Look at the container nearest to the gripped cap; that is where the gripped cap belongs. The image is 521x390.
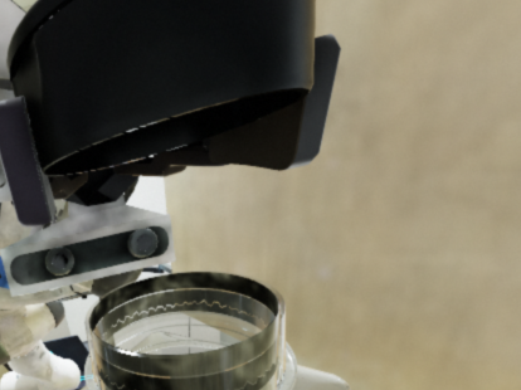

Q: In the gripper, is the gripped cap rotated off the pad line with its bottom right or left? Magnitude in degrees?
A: right, 2 deg
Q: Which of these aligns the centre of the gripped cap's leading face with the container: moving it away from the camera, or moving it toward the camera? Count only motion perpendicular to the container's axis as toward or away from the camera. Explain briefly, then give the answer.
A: Bottom at (158, 142), container at (175, 304)
Gap along the axis ≈ 36.7 mm
Pushed straight on, it lands at (172, 296)
Its miss has a component of 7.8 px away from the camera
Scale that way ≈ 1.58 px/mm
Offset = 7.8 / 1.58 = 4.9 mm
=> toward
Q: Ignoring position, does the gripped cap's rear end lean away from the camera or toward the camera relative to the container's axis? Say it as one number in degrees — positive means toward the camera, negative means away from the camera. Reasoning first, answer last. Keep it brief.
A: Bottom at (158, 142)
10 mm back along its center line: (151, 87)
If it were straight, that would be at (153, 86)
The difference has a component of 0.7 px away from the camera
At about 0.86 px/mm, that's 0.7 / 0.86 = 0.8 mm
Its rear end leans asin(0.8 / 10) = 5° that way, so its bottom points toward the camera
=> -5
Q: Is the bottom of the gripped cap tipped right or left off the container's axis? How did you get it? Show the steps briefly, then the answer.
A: Bottom at (158, 142)
10 mm back along its center line: (151, 87)
If it were straight, that would be at (153, 86)
The difference has a component of 2.9 px left
At about 5.16 px/mm, that's 2.9 / 5.16 = 0.6 mm
Its rear end leans asin(0.6 / 10) = 3° that way, so its bottom points right
=> right
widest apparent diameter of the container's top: 203 px
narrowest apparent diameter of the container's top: 87 px
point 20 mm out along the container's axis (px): (169, 225)
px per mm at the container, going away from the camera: 1.7
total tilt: 6 deg
